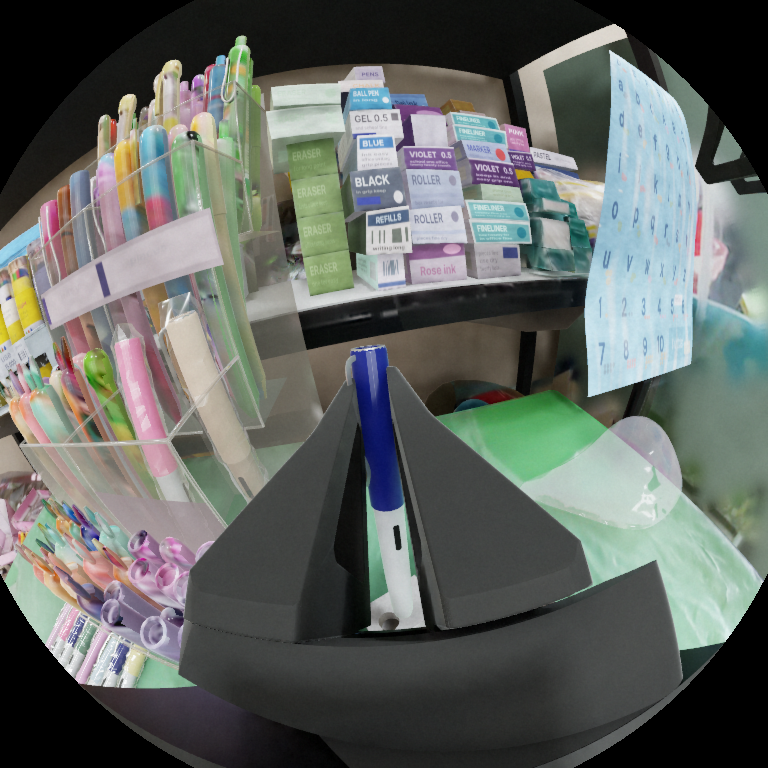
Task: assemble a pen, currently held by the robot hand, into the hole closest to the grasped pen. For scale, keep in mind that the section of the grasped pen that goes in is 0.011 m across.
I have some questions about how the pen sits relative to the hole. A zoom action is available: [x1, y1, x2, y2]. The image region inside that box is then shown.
[370, 560, 470, 660]
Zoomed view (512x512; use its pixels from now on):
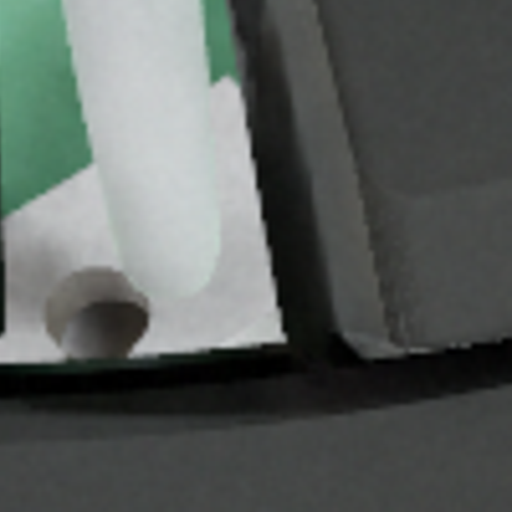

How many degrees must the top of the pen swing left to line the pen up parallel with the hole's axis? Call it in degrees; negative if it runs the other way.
+5

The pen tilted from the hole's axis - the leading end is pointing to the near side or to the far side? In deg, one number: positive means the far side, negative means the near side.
-15

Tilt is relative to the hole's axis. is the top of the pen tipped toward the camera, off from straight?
no

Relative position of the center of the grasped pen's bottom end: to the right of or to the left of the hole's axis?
right

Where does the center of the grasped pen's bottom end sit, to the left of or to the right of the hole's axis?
right
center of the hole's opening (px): (97, 313)
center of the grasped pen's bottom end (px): (171, 271)
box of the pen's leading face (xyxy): [127, 238, 215, 305]
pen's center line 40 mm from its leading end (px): (138, 44)
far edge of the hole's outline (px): (81, 268)
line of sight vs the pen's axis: 33°
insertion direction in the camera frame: [0.12, 0.87, 0.49]
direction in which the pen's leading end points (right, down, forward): [0.11, 0.97, 0.22]
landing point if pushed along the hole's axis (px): (181, 308)
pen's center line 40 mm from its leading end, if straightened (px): (138, 149)
